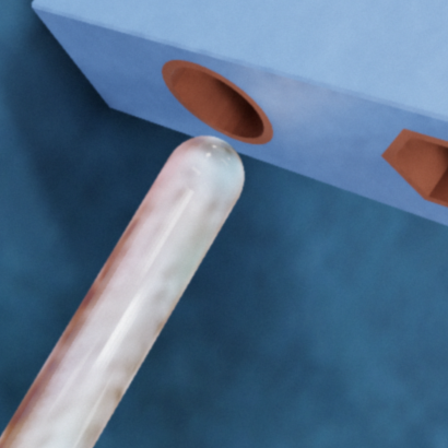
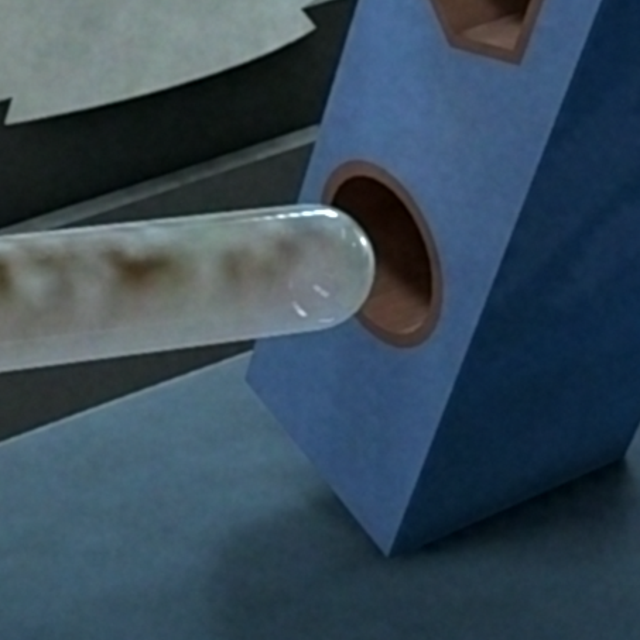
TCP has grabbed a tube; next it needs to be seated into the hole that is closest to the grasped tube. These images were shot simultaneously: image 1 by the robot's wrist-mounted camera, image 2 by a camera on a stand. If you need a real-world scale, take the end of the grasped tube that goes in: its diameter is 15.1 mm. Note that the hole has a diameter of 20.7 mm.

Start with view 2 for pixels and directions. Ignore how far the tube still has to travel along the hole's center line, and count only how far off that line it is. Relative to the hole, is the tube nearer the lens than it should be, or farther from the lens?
Nearer

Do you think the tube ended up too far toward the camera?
Yes

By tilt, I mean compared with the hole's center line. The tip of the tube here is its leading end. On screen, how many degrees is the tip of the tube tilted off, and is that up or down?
11.4°, down
